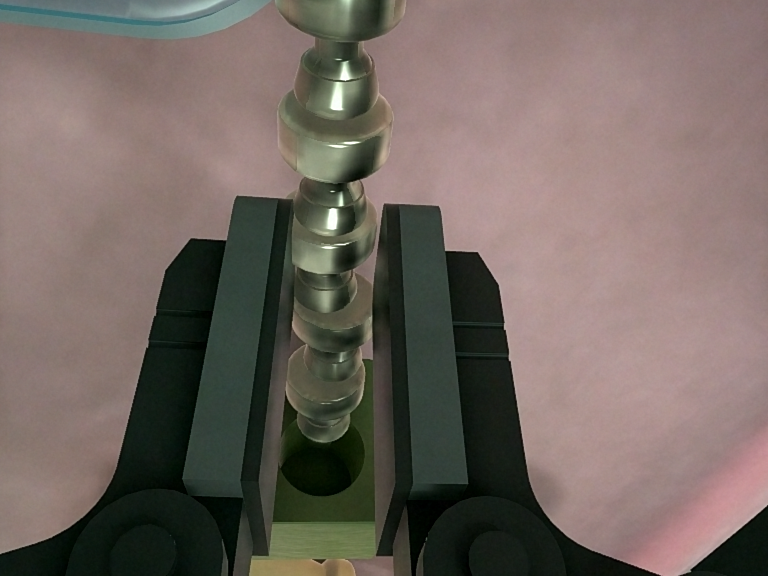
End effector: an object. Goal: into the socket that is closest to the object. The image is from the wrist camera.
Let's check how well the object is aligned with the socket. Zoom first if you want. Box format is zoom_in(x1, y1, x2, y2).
zoom_in(160, 260, 470, 570)
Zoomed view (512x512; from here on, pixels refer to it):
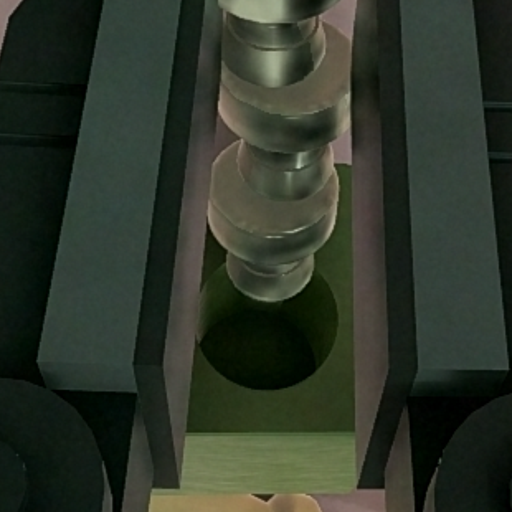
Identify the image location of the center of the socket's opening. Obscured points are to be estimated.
(267, 318)
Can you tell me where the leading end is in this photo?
(270, 270)
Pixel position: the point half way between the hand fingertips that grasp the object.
(287, 49)
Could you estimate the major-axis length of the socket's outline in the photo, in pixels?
144 px
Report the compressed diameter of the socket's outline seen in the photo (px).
140 px
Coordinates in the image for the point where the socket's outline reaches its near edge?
(250, 389)
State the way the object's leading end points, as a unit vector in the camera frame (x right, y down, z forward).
[-0.09, 0.68, 0.73]
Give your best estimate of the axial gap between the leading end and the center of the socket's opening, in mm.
5.2 mm
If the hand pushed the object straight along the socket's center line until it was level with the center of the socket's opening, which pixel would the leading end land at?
(266, 286)
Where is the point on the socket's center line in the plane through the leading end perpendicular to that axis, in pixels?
(270, 304)
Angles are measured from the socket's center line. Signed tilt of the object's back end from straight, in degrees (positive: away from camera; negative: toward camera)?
+12°
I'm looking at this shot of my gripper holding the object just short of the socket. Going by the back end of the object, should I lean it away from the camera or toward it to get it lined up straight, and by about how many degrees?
Toward the camera, 12°
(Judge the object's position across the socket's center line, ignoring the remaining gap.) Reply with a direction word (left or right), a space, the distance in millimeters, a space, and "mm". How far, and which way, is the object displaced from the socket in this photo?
left 0.8 mm
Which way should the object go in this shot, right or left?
It should go right.
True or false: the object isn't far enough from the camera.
False
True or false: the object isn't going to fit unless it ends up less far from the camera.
True
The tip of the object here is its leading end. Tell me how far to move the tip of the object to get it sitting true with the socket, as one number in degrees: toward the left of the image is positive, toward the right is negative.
6°
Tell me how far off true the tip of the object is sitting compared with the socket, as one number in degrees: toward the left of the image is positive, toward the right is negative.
-6°
